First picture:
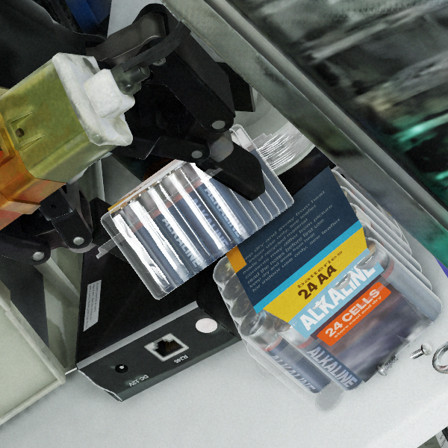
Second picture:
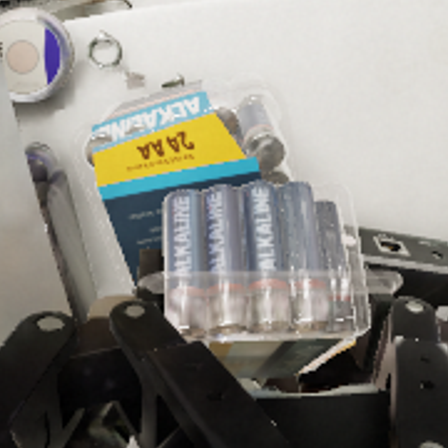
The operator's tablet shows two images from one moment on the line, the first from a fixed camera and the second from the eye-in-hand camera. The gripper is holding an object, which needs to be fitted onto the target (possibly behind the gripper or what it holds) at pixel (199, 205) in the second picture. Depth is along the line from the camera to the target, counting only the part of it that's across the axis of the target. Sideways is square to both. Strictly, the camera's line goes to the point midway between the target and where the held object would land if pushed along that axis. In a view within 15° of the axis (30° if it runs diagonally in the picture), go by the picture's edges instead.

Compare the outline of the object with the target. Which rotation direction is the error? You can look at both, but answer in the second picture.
Clockwise
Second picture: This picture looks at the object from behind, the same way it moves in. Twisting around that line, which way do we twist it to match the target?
Counterclockwise.
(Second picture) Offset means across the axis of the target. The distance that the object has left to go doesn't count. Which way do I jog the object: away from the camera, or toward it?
away
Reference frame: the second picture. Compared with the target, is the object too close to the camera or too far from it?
Too close
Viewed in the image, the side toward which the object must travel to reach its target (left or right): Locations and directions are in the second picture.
Left
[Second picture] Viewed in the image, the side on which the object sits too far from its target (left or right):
Right
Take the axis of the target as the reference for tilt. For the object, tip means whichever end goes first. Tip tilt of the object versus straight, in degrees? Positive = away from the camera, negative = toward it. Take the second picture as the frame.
-35.8°
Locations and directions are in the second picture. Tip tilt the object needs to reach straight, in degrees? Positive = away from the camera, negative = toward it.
+35.8°
